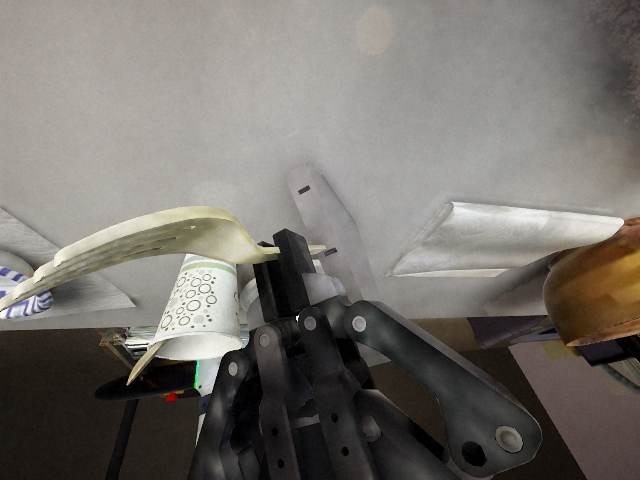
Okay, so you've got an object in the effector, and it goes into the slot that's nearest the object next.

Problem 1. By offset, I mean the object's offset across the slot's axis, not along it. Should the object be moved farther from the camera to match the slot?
No

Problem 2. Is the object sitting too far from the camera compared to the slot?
Yes

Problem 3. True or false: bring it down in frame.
True

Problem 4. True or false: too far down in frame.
False

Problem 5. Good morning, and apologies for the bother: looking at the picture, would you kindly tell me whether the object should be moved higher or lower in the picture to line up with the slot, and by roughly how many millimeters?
Lower, by 3 mm
